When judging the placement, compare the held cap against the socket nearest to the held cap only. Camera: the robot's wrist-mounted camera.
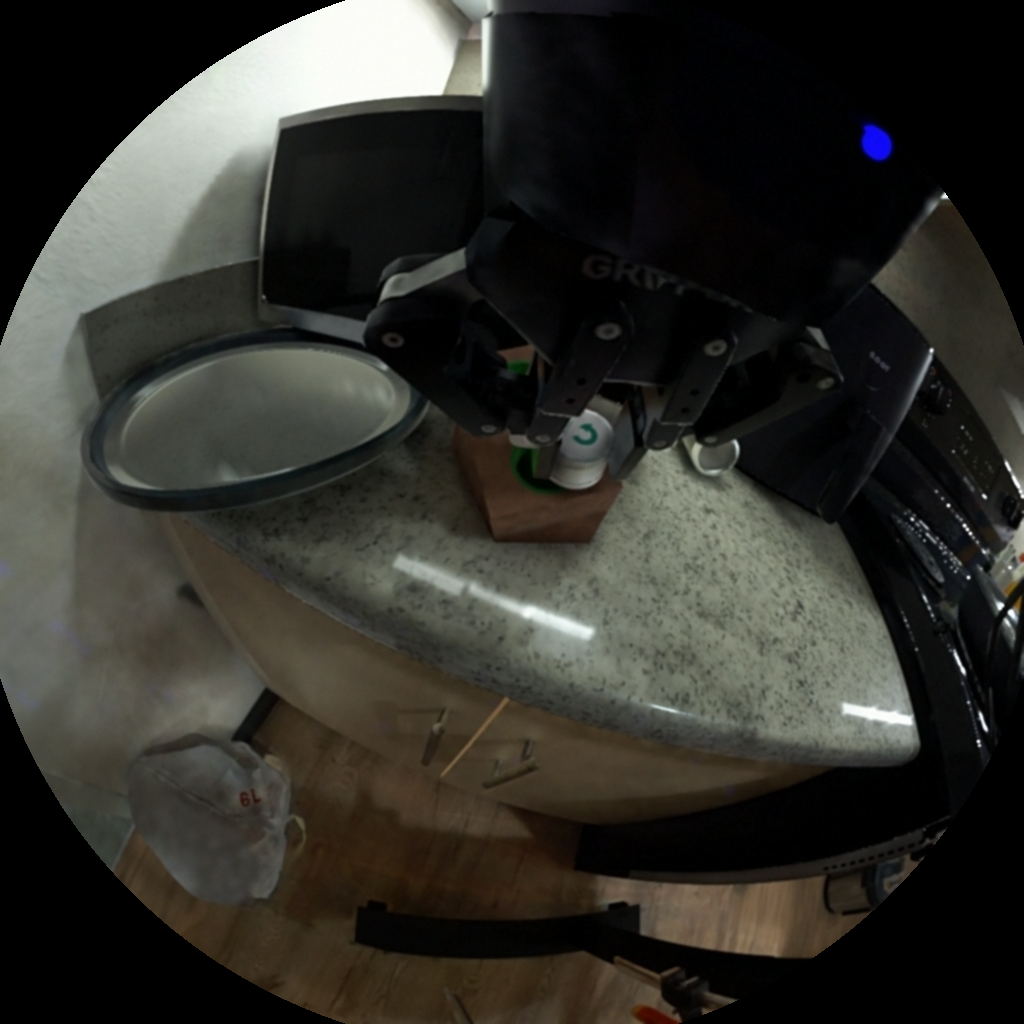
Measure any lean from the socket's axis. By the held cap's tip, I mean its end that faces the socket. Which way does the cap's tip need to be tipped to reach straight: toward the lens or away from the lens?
Away from the lens, by 6.2°.

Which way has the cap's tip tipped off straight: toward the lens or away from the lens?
Toward the lens, by 6.2°.

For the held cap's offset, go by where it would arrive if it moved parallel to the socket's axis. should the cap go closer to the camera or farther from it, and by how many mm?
farther from the camera, 1 mm

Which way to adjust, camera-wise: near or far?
Far.

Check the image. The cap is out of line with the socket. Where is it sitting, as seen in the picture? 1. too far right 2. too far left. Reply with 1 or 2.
1

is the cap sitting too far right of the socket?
yes
